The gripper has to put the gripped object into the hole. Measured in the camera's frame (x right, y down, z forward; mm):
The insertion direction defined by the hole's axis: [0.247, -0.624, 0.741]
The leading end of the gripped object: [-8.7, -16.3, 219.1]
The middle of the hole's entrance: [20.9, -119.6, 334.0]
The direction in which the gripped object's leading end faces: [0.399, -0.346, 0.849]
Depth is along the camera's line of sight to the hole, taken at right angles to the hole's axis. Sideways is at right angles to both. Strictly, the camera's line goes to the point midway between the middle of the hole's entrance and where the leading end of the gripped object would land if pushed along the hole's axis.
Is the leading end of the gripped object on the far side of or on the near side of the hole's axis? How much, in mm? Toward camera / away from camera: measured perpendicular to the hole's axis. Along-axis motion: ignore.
0.6 mm to the far side
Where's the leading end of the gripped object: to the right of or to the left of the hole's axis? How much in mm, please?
10.7 mm right
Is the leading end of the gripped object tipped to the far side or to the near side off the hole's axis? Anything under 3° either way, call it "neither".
Far side
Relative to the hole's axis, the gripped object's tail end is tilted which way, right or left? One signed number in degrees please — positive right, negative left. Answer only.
-16
